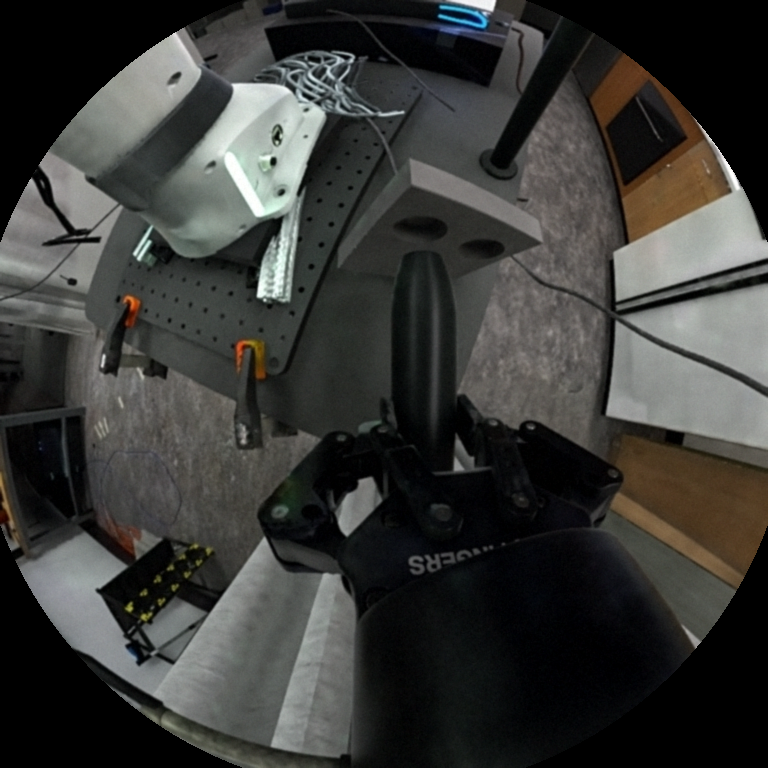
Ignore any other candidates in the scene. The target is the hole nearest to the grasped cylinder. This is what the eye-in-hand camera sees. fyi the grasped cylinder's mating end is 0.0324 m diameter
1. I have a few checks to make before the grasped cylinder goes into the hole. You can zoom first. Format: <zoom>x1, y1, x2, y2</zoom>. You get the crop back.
<zoom>280, 160, 570, 450</zoom>
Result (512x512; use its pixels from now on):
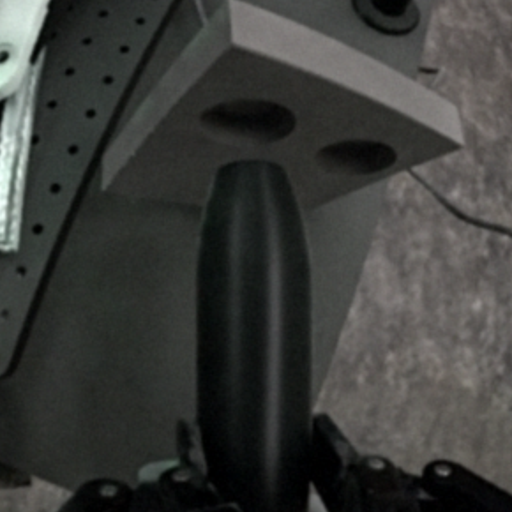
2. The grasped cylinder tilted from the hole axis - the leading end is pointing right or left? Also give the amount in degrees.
Right, 1°
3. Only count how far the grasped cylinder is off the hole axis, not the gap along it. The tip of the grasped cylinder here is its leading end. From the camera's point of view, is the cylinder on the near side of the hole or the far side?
The near side.
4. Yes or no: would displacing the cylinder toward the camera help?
No
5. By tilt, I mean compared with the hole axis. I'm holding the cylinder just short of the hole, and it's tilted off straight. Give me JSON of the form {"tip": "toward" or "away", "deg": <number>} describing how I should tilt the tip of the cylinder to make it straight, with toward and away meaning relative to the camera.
{"tip": "away", "deg": 4}
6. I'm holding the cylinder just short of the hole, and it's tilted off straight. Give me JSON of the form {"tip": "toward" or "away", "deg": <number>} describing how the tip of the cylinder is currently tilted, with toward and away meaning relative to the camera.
{"tip": "toward", "deg": 4}
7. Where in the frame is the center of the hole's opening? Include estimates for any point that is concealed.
[246, 124]
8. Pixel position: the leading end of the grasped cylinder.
[250, 169]
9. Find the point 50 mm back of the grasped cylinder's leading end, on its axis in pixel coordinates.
[254, 312]
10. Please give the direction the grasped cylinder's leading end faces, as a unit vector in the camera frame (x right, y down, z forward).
[-0.01, -1.00, -0.09]
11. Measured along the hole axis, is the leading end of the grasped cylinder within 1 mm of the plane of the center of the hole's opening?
No
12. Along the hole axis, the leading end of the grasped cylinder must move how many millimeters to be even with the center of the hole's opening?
19.9 mm
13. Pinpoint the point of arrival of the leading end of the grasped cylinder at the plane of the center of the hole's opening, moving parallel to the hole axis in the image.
[248, 121]
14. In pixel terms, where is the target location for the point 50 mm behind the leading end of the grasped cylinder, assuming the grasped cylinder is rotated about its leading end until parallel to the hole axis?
[256, 311]
